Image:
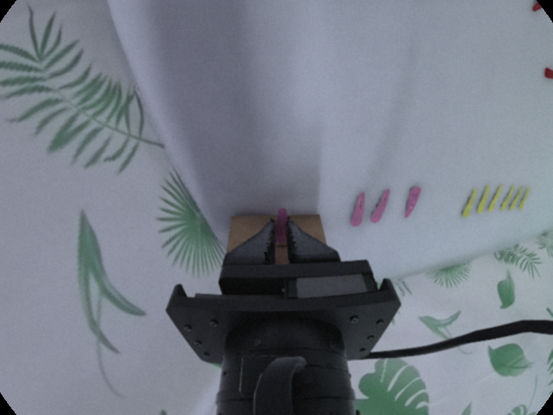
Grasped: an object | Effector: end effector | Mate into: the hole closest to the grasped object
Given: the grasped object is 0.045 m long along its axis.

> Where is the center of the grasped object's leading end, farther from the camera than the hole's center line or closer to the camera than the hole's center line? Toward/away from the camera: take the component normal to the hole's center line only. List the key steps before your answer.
Leading end at [280, 242], hole at [280, 246]
Gap along the axis ≈ 7.1 mm
Pushed straight in, it lands at [280, 248]
Its miss has a component of 1.9 px closer to the camera
Scale that way ≈ 0.86 px/mm
Offset = 1.9 / 0.86 = 2.2 mm
Answer: closer

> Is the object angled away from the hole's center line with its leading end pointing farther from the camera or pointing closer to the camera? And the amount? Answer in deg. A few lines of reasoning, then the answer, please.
Leading end at [280, 242]
30 mm back along its center line: [282, 222]
If it were straight, that would be at [281, 216]
The difference has a component of 4.9 px closer to the camera
At about 0.9 px/mm, that's 4.9 / 0.9 = 5.4 mm
Its rear end leans asin(5.4 / 30) = 10° that way, so its leading end points farther from the camera
Answer: farther, 10°

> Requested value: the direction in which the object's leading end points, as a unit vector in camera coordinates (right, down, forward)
[-0.01, 0.64, 0.77]

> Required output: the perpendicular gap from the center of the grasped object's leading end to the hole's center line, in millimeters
2.2 mm
